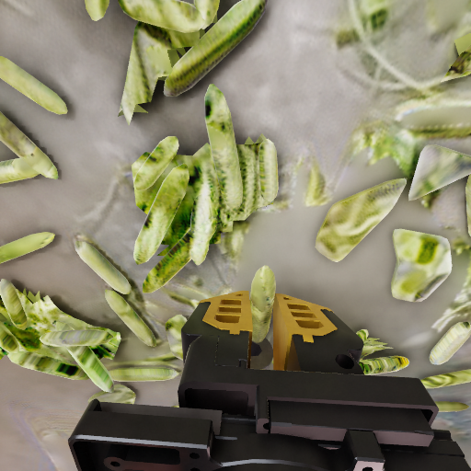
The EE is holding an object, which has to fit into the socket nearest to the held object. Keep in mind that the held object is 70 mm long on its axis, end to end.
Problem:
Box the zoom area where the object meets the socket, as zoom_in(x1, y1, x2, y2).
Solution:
zoom_in(190, 280, 300, 390)
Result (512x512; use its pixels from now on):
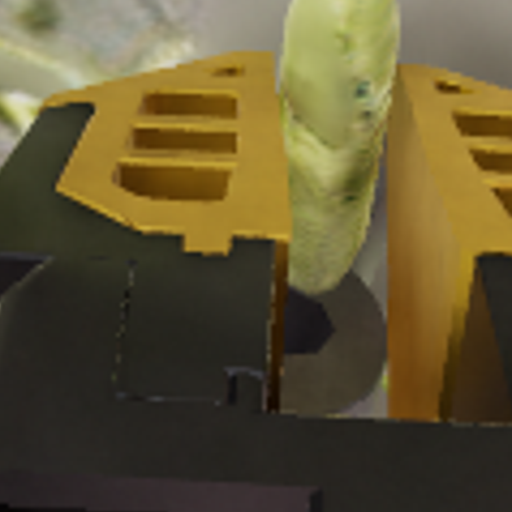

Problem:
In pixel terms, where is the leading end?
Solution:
(308, 288)

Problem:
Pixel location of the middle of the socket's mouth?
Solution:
(283, 320)

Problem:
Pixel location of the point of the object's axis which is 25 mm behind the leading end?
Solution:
(322, 182)

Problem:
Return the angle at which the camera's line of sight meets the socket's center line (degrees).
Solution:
42

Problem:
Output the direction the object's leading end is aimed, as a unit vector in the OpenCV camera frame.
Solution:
[-0.03, 0.81, 0.59]

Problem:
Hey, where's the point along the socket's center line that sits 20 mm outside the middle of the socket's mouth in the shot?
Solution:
(306, 218)

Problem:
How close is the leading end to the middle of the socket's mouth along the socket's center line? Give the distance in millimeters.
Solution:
1.3 mm

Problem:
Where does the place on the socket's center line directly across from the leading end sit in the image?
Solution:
(284, 313)

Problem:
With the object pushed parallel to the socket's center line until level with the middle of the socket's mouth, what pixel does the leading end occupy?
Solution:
(307, 294)

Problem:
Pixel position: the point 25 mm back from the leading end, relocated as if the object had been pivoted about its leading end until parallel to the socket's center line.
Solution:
(339, 160)

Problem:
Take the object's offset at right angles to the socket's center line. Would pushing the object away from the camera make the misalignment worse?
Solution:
Yes

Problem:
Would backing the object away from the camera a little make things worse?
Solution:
Yes

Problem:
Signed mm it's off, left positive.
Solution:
-2.5 mm

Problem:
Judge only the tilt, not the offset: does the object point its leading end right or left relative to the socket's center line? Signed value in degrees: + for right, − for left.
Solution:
4

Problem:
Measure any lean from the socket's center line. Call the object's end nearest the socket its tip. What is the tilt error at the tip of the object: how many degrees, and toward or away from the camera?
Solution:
11° away from the camera

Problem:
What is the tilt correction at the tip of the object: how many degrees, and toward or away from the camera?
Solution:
11° toward the camera
